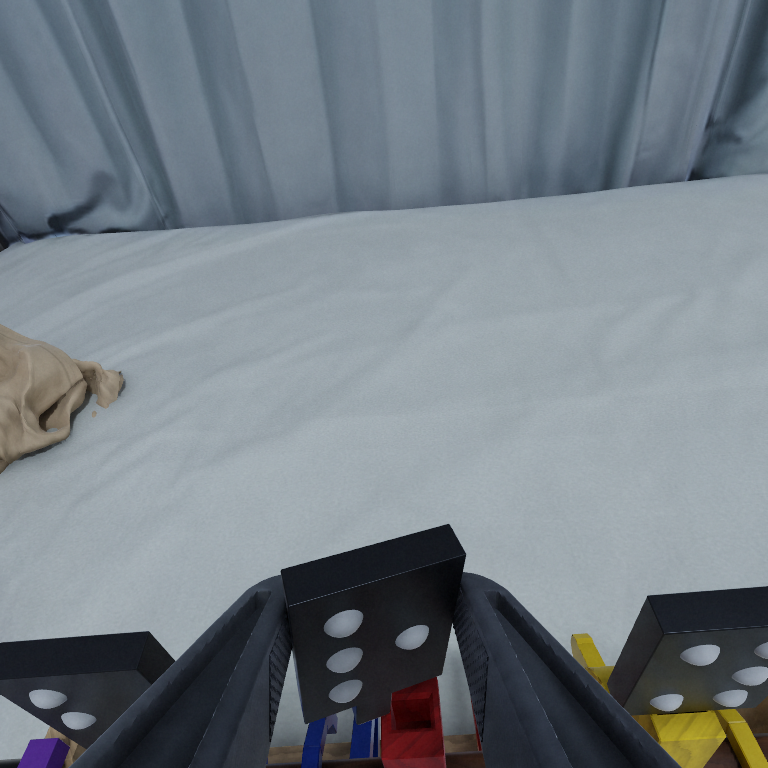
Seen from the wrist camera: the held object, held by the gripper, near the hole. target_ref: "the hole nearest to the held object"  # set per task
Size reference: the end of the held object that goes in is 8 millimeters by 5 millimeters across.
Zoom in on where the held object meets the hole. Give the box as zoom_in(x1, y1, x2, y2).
zoom_in(240, 548, 460, 768)
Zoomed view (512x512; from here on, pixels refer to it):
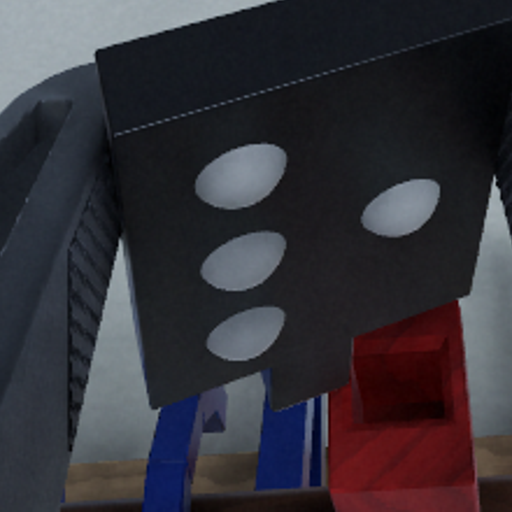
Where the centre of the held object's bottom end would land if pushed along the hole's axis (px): x=308, y=400
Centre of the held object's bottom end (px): x=303, y=383

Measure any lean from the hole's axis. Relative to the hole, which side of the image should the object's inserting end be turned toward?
Right

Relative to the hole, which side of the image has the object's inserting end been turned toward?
Left
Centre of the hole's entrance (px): x=396, y=382

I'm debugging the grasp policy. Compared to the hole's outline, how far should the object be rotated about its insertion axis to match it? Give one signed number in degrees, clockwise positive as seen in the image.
18.4°

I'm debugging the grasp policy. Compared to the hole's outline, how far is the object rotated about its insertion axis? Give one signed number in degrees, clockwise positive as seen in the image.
-18.4°
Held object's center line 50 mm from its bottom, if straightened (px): x=216, y=101

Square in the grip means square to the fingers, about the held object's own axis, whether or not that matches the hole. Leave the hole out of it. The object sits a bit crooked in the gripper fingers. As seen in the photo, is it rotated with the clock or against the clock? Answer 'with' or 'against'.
against
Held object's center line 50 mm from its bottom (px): x=313, y=88
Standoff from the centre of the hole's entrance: 4.2 mm
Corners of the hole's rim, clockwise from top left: x=345, y=347, x=442, y=340, x=449, y=419, x=347, y=425
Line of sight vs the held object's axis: 21.4 degrees
